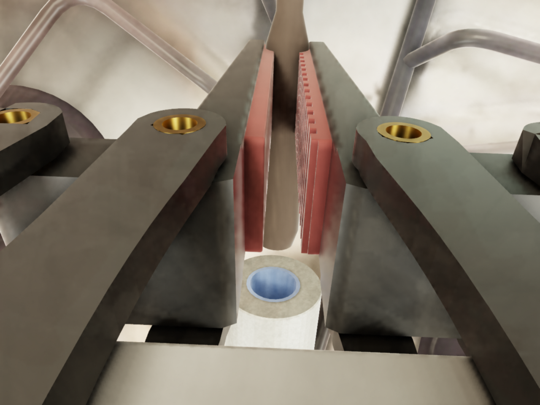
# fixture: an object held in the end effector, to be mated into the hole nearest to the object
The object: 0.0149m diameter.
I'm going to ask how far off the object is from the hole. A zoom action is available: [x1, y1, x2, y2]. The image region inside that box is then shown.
[150, 100, 410, 360]
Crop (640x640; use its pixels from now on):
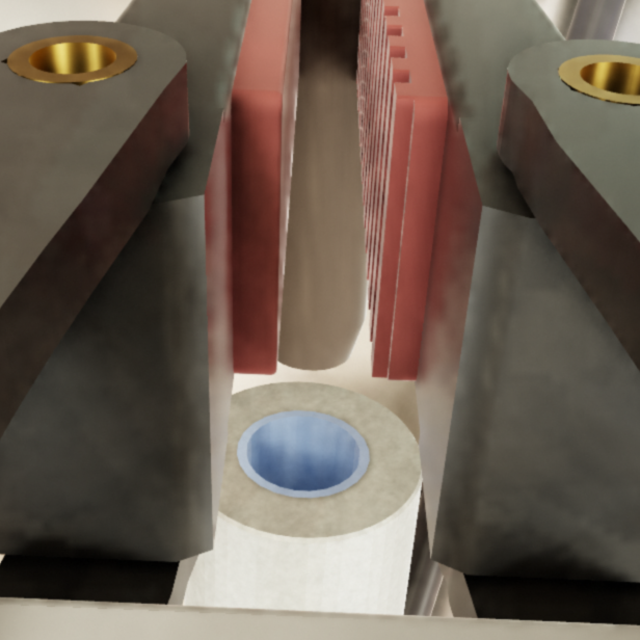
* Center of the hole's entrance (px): (303, 451)
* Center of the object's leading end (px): (309, 353)
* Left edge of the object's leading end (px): (266, 350)
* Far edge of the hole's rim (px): (305, 416)
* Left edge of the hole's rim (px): (246, 447)
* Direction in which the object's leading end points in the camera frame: [-0.04, 0.90, 0.44]
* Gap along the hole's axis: 16.2 mm
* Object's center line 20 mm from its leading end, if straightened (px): (317, 227)
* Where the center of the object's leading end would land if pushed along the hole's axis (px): (303, 443)
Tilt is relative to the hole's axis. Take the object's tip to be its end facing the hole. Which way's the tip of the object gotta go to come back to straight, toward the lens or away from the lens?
Away
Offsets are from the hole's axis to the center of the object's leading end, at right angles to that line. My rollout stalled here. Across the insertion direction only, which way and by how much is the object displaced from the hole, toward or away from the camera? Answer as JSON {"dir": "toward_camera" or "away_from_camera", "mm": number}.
{"dir": "away_from_camera", "mm": 2.0}
